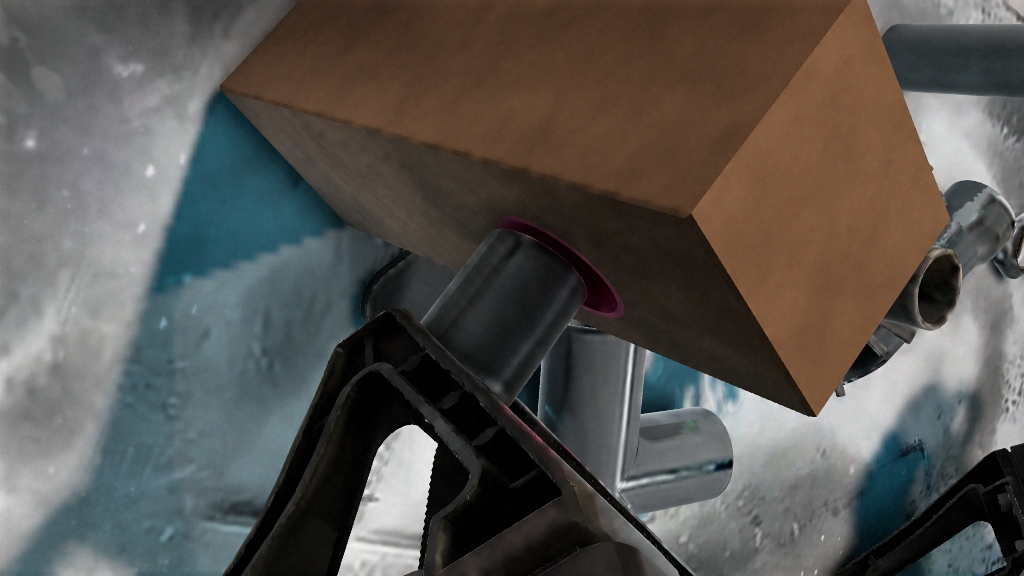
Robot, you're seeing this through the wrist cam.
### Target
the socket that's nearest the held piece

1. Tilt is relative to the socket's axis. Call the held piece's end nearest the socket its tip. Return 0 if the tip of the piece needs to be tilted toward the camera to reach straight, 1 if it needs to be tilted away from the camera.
0

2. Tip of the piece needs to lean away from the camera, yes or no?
No

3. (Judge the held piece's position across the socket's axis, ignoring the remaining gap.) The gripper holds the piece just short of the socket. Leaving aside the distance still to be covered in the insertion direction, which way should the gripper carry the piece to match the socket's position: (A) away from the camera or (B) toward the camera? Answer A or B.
B

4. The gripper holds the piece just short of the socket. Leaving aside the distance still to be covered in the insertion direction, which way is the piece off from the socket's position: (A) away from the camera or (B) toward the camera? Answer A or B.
A

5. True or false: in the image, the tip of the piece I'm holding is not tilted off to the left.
False

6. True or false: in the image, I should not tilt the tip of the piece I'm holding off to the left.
True

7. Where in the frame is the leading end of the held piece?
(539, 263)

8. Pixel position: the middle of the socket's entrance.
(560, 268)

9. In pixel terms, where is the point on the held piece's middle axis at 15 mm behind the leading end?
(486, 334)

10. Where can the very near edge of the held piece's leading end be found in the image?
(553, 245)

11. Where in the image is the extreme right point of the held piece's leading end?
(586, 298)

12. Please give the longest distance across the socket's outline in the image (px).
140

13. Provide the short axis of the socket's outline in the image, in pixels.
40

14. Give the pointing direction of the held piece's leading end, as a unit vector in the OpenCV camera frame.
[0.57, -0.76, 0.33]

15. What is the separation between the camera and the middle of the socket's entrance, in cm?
17.0 cm

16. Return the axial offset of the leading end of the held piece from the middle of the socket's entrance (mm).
0.7

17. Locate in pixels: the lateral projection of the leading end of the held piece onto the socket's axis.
(557, 271)

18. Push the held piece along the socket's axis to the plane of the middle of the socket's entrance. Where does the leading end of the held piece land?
(542, 260)

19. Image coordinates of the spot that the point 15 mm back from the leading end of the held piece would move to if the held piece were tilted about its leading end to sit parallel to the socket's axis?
(483, 334)
